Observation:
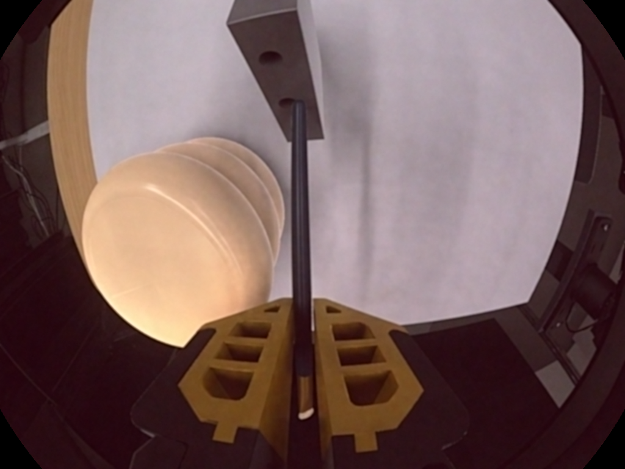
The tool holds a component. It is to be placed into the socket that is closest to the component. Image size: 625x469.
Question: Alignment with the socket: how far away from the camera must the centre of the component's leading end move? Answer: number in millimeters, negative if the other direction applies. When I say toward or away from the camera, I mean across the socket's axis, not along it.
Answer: 6.5
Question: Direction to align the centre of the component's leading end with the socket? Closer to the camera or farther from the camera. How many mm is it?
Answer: 6.5 mm farther
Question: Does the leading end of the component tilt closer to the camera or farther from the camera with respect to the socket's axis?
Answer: closer
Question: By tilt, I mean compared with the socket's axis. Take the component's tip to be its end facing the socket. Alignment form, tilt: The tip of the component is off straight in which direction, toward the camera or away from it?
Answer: The tip is off straight by 25° toward the camera.
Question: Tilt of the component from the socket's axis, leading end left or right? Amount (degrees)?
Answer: 1° left
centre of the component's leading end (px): (299, 99)
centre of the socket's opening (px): (288, 103)
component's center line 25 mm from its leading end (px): (299, 179)
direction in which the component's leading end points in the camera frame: [0.00, -0.95, -0.32]
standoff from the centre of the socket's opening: 3.4 mm
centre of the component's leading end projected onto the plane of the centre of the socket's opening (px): (299, 91)
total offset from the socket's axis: 7.4 mm
